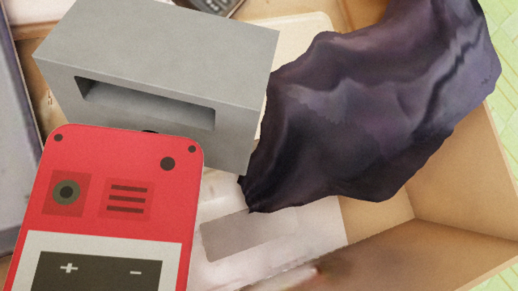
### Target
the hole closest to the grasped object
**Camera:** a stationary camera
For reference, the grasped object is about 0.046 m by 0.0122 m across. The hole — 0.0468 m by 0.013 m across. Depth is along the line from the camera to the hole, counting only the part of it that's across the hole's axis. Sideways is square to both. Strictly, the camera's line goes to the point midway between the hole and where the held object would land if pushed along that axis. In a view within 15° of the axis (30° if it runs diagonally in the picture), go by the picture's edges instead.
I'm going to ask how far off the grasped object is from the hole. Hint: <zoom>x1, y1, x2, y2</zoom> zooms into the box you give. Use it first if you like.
<zoom>0, 11, 280, 291</zoom>
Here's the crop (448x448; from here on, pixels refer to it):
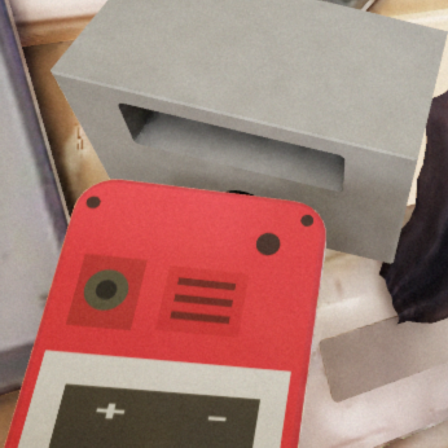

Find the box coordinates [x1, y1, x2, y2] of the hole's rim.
[116, 101, 345, 192]

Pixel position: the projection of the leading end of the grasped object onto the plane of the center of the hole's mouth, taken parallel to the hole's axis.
(236, 154)

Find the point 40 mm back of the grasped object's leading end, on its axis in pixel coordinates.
(171, 409)

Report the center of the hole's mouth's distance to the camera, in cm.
12.2 cm

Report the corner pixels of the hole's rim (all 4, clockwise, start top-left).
(116, 101), (345, 156), (343, 192), (134, 143)

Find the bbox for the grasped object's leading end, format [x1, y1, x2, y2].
[96, 174, 316, 220]

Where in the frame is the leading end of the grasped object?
(215, 198)

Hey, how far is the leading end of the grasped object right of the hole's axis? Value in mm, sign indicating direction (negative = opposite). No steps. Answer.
0.6

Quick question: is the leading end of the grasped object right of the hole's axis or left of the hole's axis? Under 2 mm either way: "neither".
neither

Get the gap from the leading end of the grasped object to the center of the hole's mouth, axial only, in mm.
11.7 mm

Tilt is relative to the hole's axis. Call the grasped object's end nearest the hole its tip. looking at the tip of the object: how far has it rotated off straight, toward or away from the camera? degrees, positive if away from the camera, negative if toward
-11°

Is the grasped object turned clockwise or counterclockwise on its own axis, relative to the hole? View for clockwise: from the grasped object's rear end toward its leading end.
clockwise

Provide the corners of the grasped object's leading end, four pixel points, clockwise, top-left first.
(96, 174), (316, 201), (316, 220), (119, 195)

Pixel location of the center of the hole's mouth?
(235, 149)

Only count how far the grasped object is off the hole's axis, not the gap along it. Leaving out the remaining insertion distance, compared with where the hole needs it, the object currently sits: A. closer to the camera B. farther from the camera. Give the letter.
B

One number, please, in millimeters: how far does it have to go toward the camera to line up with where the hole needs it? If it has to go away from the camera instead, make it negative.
+1.6 mm

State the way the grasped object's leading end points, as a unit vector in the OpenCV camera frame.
[0.08, -0.95, 0.32]

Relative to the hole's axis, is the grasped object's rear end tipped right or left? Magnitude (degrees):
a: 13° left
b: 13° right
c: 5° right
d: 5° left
b
